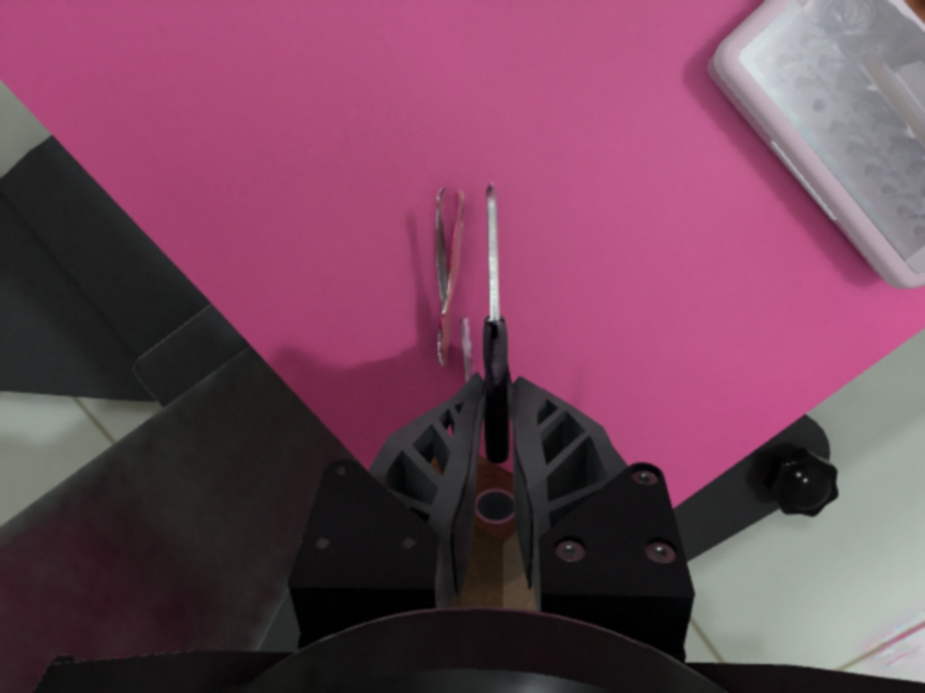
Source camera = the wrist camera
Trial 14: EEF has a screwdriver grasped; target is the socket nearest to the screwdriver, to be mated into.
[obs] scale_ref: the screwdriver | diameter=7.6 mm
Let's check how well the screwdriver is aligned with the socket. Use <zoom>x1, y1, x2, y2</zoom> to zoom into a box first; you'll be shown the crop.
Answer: <zoom>380, 320, 590, 530</zoom>
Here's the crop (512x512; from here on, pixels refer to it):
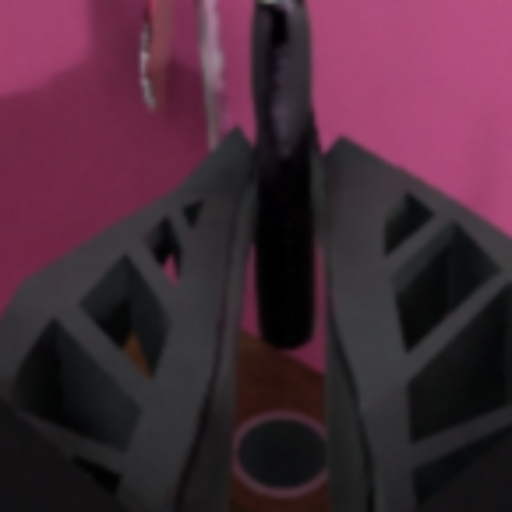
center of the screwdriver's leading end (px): (287, 334)
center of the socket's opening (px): (282, 453)
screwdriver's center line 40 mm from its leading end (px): (279, 51)
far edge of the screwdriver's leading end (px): (287, 315)
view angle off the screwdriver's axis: 50°
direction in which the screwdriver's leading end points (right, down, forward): [0.05, 0.85, 0.52]
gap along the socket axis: 23.2 mm
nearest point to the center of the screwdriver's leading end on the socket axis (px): (281, 324)
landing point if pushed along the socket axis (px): (288, 462)

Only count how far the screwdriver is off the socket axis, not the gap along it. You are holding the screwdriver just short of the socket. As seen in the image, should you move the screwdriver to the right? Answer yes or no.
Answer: No

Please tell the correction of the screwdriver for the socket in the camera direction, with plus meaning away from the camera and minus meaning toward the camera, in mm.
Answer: +1.6 mm

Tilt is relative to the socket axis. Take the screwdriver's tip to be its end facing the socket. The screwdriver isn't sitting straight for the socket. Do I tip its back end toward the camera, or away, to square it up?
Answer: Toward

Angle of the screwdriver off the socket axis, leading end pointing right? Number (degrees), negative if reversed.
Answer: 1
